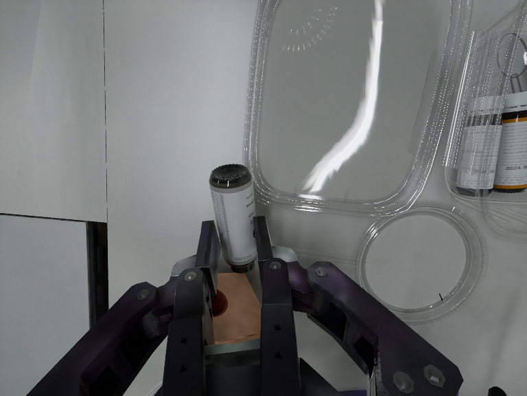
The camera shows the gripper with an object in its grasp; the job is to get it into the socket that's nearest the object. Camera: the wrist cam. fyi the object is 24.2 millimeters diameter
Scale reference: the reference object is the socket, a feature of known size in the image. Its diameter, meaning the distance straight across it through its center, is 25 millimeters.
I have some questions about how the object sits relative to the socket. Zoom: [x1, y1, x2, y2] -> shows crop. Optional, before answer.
[110, 140, 340, 370]
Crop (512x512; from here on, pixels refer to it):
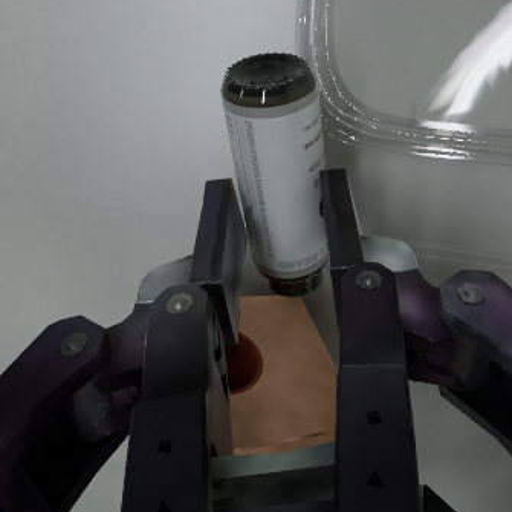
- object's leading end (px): (295, 274)
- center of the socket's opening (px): (221, 358)
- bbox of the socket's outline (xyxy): [182, 329, 258, 391]
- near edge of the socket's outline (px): (208, 388)
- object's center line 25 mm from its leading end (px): (286, 211)
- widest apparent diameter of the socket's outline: 77 px
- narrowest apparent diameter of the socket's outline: 60 px
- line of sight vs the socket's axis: 44 degrees
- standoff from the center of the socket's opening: 38.1 mm
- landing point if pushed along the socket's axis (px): (260, 362)
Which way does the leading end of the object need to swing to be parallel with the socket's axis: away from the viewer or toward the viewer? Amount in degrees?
toward, 12 degrees
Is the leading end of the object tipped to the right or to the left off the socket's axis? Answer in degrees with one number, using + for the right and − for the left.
22
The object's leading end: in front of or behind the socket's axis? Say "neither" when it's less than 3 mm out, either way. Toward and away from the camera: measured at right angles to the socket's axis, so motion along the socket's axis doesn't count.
behind
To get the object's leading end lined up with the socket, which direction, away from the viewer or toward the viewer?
toward
